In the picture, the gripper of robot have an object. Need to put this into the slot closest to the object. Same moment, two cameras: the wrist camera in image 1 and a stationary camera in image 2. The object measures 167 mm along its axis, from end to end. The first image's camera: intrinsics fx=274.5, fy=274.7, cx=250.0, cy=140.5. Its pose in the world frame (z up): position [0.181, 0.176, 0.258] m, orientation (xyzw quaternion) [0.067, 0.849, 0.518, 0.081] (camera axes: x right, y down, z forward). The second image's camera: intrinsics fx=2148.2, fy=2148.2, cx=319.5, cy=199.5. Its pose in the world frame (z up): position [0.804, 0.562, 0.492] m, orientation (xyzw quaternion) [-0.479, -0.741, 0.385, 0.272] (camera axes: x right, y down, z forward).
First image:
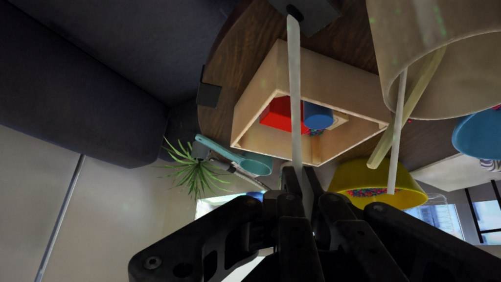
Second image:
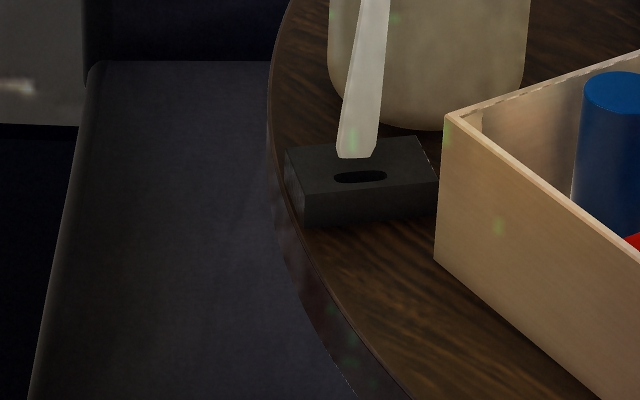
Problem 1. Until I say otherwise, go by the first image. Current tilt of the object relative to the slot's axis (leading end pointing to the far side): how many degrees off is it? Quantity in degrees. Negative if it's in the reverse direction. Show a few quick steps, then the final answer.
Leading end at [293, 18]
50 mm back along its center line: [294, 71]
If it were straight, that would be at [293, 67]
The difference has a component of 3.3 px to the far side
At about 0.96 px/mm, that's 3.3 / 0.96 = 3.4 mm
Its back end leans asin(3.4 / 50) = 4° that way, so its leading end points to the near side
=> -4

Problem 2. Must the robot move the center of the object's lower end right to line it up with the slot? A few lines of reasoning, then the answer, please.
Leading end at [293, 18], slot at [295, 13]
Gap along the axis ≈ 9.1 mm
Pushed straight in, it lands at [293, 11]
Its miss has a component of 1.9 px left
Scale that way ≈ 1.26 px/mm
Offset = 1.9 / 1.26 = 1.5 mm
=> Yes

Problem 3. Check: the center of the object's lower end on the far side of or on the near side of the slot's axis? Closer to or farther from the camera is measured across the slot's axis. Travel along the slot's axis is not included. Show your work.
The first image: leading end at [293, 18], slot at [295, 13]
The second image: leading end at [354, 156], slot at [360, 176]
Let g be the gap along the axis, d the offset away from the first image's camera, and s the offset to the right in the first image
s ≈ -1.5 mm
In the first image it looks 3.9 mm out along the axis: 0.62 g + 0.78 d = 3.9
In the second image it looks 7.3 mm out along the axis: 0.84 g - 0.22 d + 0.5 s = 7.3
Solving: g = 9.0 mm, d = -2.2 mm
=> Near side

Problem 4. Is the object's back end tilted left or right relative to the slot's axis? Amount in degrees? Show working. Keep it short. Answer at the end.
Leading end at [293, 18]
50 mm back along its center line: [294, 71]
If it were straight, that would be at [293, 67]
The difference has a component of 1.2 px right
At about 1.42 px/mm, that's 1.2 / 1.42 = 0.8 mm
Its back end leans asin(0.8 / 50) = 1° that way, so its leading end points left
=> Right, 1 degree
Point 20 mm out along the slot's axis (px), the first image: [295, 30]
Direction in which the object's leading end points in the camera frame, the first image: [0.04, -0.92, 0.39]
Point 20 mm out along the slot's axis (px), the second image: [363, 130]
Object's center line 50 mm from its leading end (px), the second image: [370, 37]
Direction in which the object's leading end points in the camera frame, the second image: [-0.10, 0.82, 0.57]
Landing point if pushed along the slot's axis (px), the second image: [353, 177]

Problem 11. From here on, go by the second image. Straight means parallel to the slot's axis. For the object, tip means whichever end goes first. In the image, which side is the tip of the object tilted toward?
Left

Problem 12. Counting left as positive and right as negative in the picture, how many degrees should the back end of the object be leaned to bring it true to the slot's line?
4°
